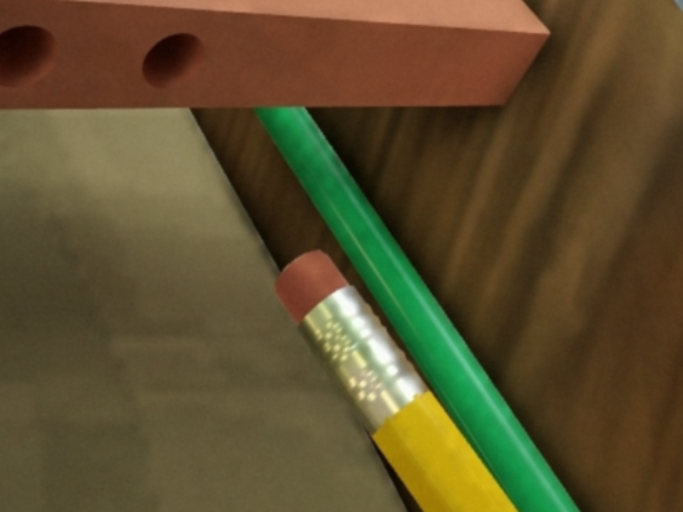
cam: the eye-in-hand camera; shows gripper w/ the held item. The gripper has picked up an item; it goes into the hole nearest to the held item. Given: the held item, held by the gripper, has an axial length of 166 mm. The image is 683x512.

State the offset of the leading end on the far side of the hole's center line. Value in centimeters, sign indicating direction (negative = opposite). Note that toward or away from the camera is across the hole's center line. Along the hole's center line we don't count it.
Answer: -0.02
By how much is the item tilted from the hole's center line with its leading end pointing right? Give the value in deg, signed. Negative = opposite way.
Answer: -5.3
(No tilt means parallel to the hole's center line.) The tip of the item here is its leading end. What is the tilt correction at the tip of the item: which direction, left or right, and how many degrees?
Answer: Right, 5.3°
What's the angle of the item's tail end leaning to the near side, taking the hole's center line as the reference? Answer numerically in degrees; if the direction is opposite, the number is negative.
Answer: -12.3
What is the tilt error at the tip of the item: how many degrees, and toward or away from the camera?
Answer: 12.3° toward the camera
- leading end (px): (295, 266)
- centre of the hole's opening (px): (174, 61)
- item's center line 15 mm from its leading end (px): (380, 384)
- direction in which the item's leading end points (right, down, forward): [-0.60, -0.75, 0.26]
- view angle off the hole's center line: 46.4°
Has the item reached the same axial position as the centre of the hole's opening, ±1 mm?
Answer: no
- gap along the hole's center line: 3.29 cm
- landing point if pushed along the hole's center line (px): (175, 59)
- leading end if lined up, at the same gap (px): (293, 268)
